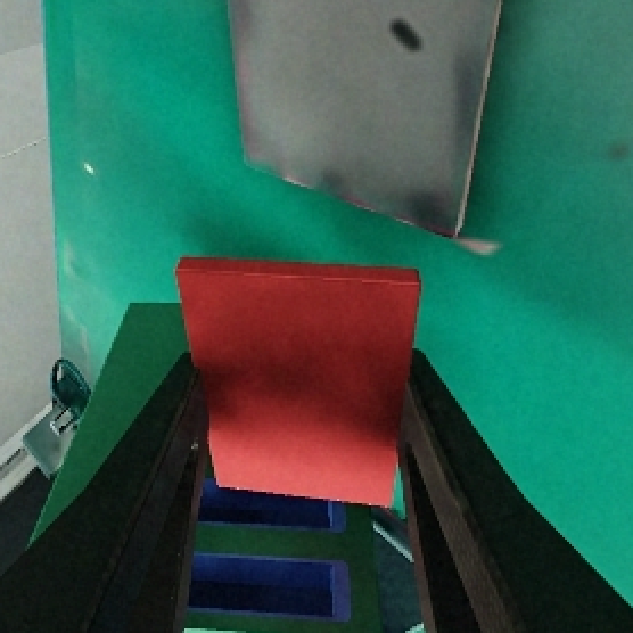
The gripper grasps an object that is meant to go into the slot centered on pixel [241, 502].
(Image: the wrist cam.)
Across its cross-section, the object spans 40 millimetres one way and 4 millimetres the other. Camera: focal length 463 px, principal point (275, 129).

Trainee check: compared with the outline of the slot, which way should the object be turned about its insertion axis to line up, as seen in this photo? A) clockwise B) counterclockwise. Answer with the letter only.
B
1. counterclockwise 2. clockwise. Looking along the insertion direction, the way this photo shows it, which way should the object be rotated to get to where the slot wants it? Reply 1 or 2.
1
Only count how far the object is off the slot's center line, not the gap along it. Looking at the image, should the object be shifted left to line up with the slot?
Yes
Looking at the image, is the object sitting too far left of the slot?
No
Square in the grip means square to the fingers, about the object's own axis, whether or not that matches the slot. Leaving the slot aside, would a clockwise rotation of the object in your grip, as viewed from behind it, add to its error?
Yes
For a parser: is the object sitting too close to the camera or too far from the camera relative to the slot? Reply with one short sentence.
It is too close to the camera.
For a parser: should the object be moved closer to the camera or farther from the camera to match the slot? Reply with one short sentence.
It should be moved farther from the camera.
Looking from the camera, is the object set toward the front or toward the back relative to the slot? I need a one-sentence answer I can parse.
It is set toward the front.
